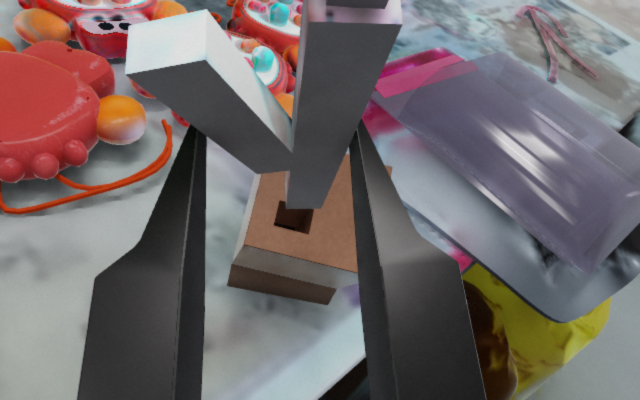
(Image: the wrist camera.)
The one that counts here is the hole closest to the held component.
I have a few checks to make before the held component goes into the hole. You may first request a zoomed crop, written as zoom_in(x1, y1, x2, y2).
zoom_in(200, 140, 350, 290)
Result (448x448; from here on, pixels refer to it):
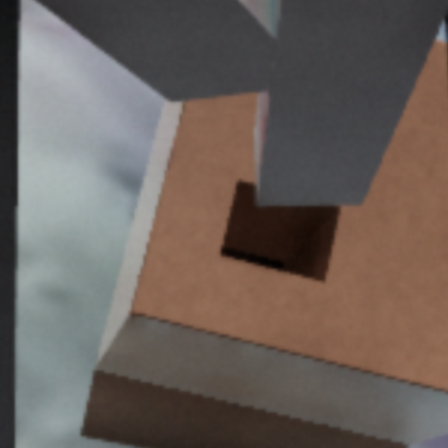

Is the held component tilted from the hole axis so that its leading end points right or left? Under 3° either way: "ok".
right

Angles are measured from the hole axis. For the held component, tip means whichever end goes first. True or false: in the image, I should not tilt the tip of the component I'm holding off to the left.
False

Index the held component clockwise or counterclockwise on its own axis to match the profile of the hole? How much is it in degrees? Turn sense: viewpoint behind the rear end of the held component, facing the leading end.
clockwise, 14°

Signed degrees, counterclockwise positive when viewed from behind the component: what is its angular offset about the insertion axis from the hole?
+14

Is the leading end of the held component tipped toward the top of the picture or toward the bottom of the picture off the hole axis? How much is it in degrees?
up, 1°

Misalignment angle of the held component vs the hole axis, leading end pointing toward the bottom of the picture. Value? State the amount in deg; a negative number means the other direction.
-1

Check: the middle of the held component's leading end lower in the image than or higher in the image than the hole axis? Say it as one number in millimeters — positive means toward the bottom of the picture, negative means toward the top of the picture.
1

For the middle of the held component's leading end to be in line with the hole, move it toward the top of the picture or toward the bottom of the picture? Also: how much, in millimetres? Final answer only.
up, 1 mm

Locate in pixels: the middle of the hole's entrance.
(281, 231)

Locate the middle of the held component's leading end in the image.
(308, 168)

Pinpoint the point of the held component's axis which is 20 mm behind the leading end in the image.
(326, 111)

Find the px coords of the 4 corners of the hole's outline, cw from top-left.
(237, 179), (340, 207), (325, 282), (219, 255)

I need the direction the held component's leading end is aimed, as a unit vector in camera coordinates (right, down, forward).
[-0.12, 0.25, 0.96]

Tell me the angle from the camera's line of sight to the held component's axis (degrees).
16°

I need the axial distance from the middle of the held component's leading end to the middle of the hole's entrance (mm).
32 mm

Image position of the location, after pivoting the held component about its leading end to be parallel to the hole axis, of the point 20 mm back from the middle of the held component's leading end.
(359, 108)

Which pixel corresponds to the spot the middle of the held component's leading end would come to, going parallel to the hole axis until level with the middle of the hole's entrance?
(249, 238)
